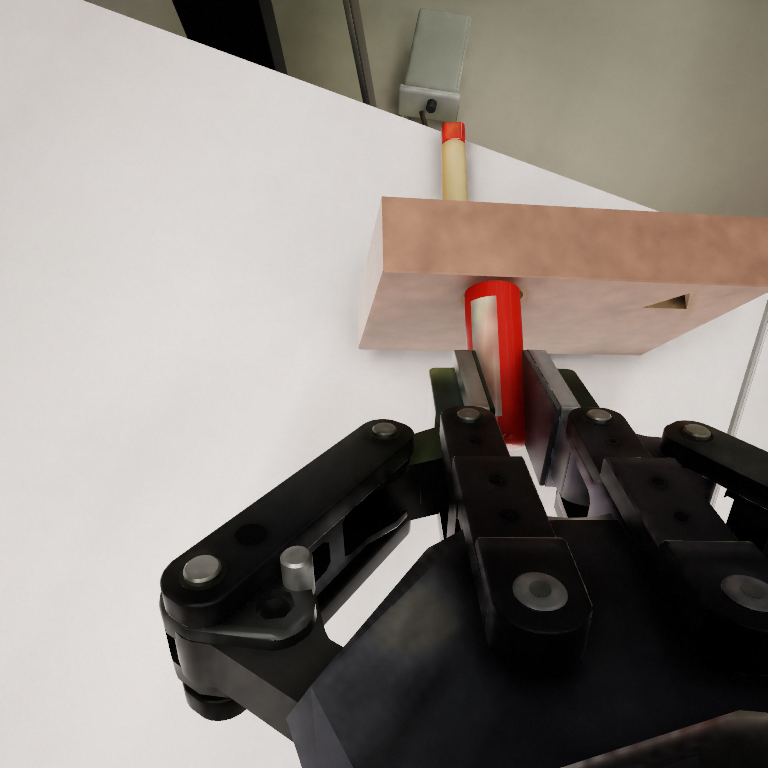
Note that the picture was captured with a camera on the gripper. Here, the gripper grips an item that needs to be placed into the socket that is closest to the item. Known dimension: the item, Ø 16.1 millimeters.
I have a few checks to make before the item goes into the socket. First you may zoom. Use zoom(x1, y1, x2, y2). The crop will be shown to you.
zoom(340, 230, 620, 510)
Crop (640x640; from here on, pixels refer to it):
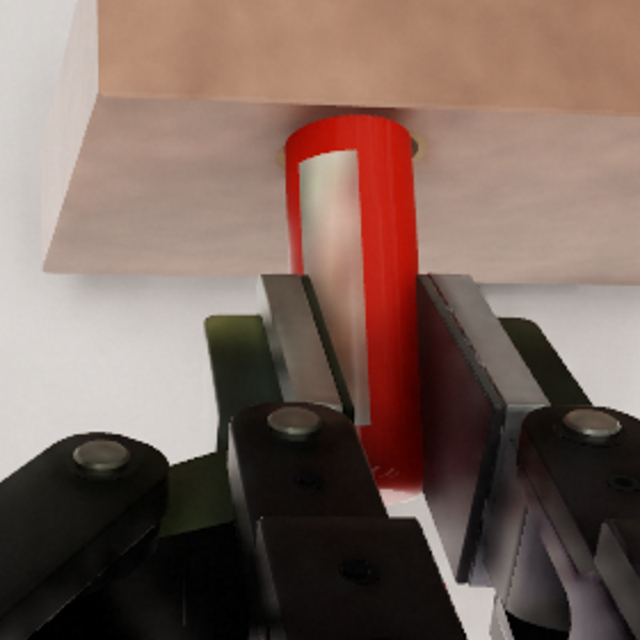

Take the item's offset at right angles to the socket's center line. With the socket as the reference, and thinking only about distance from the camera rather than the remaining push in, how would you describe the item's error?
Closer to the camera than the target

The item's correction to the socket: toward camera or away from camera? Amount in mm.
Away from camera, 8.7 mm.

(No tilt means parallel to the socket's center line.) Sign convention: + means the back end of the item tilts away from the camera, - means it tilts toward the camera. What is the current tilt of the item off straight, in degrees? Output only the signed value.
-4

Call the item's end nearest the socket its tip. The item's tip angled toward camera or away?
away

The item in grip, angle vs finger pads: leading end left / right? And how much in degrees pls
0°

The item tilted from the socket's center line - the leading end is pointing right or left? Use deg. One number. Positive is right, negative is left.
1

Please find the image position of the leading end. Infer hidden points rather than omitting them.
(347, 142)

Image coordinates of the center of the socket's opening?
(350, 153)

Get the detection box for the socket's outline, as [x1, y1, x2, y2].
[284, 128, 418, 177]

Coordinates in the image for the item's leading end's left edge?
(284, 147)

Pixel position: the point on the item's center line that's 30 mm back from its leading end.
(358, 364)

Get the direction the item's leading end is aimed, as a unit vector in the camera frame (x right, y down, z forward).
[0.01, -0.96, 0.29]

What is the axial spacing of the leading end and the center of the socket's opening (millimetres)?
1.7 mm

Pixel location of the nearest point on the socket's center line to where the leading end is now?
(351, 165)

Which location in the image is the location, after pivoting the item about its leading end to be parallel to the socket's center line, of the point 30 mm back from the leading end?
(361, 368)

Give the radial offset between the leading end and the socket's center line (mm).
8.7 mm
